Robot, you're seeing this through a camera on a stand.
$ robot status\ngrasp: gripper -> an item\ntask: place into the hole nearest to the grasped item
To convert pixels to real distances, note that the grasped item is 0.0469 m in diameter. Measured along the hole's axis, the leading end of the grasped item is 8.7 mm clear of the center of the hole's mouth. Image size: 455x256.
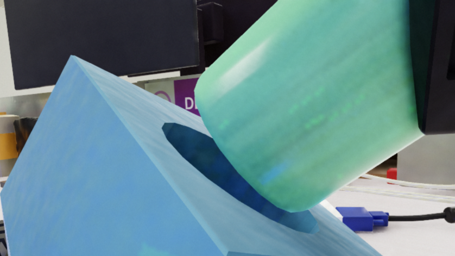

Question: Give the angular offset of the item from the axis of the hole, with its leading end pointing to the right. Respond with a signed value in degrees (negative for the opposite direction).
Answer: -17

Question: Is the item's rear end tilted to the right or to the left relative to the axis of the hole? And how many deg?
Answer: Right, 17 degrees

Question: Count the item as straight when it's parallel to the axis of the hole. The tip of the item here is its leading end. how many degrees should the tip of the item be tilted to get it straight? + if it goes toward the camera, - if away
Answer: +10°

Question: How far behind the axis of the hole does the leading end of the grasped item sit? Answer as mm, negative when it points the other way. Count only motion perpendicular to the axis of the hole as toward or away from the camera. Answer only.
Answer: -1.2

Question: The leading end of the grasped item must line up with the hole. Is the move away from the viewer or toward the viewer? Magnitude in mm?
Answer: Away, 1.2 mm

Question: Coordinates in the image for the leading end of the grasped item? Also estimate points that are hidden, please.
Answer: (251, 144)

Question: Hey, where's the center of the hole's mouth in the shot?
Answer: (241, 172)

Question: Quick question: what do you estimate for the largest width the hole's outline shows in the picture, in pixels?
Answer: 188 px

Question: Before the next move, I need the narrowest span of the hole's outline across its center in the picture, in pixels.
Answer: 39 px

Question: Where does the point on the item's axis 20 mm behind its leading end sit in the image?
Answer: (308, 98)

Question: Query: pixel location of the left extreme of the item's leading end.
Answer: (198, 81)

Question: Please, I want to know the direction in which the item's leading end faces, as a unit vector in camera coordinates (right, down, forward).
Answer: [-0.71, 0.59, 0.38]

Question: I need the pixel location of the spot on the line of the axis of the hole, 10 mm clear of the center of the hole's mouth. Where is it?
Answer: (260, 144)

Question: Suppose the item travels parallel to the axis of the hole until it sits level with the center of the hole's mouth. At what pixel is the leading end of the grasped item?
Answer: (234, 168)

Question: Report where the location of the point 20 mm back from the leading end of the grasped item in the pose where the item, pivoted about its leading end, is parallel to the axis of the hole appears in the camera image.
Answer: (292, 83)

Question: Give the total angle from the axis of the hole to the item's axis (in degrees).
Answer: 20 degrees
